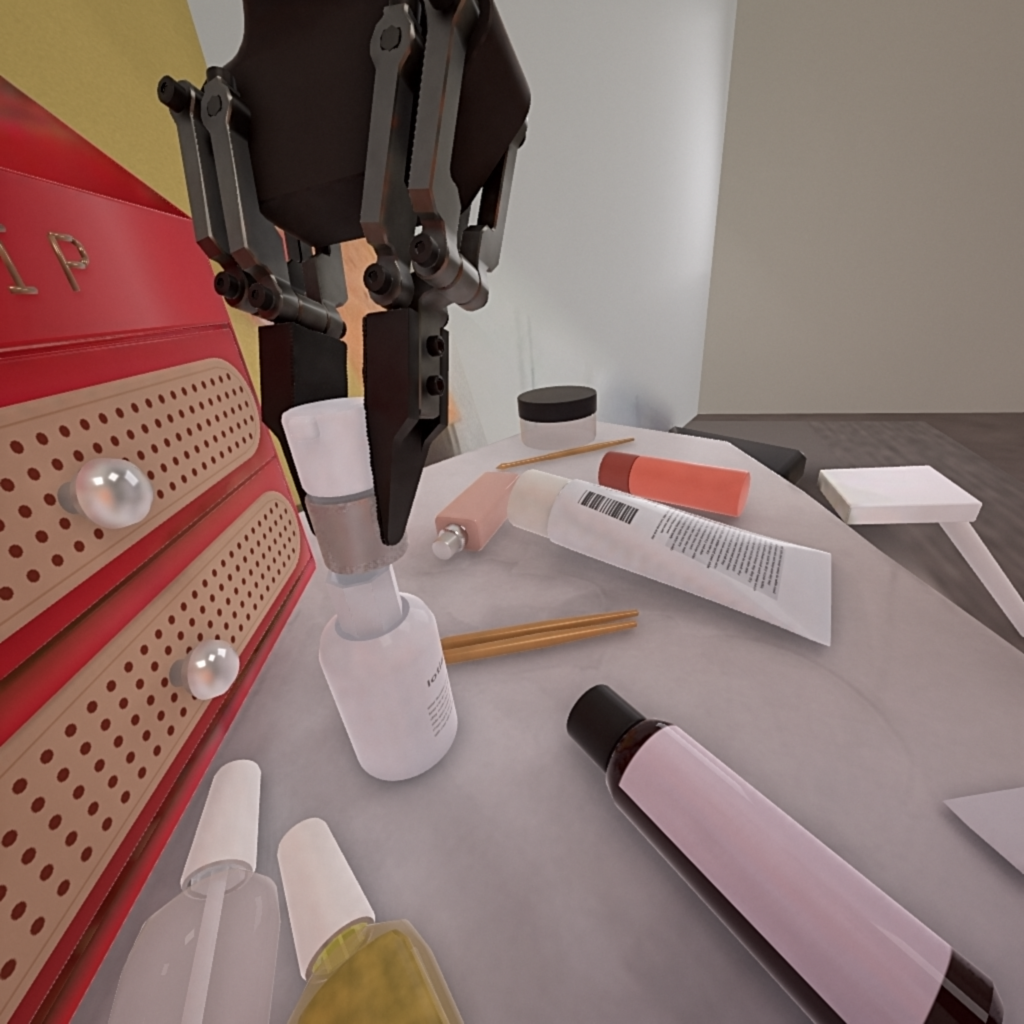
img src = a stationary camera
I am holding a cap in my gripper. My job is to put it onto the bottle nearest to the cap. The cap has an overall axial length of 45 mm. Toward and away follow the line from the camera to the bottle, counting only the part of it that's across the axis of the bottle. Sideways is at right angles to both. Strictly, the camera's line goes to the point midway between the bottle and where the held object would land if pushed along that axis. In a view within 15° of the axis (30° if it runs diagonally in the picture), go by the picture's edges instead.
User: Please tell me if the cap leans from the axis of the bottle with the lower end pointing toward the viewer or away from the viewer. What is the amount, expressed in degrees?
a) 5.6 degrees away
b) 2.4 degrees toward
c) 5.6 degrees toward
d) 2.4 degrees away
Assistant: b
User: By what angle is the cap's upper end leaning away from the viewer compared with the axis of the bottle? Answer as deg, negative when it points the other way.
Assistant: 2.4
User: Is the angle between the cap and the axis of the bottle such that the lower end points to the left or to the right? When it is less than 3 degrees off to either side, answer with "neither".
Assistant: neither
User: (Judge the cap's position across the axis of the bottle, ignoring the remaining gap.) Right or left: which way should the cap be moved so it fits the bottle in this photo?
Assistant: left
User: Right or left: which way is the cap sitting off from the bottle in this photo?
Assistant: right
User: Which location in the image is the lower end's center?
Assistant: (368, 553)
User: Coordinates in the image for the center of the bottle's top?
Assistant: (358, 568)
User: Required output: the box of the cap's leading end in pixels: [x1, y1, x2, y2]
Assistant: [325, 534, 409, 576]
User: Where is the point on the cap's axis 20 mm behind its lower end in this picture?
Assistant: (352, 493)
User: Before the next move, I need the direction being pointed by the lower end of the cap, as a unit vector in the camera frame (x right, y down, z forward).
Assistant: [0.10, 0.91, 0.41]
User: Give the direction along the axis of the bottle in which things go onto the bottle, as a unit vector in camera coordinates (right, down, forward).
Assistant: [0.09, 0.89, 0.45]
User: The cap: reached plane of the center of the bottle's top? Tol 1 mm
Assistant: no
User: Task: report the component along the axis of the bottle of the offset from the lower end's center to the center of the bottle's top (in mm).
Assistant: 4.9
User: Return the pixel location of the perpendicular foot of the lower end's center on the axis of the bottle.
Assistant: (354, 555)
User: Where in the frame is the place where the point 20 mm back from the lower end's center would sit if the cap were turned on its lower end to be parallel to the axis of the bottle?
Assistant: (351, 494)
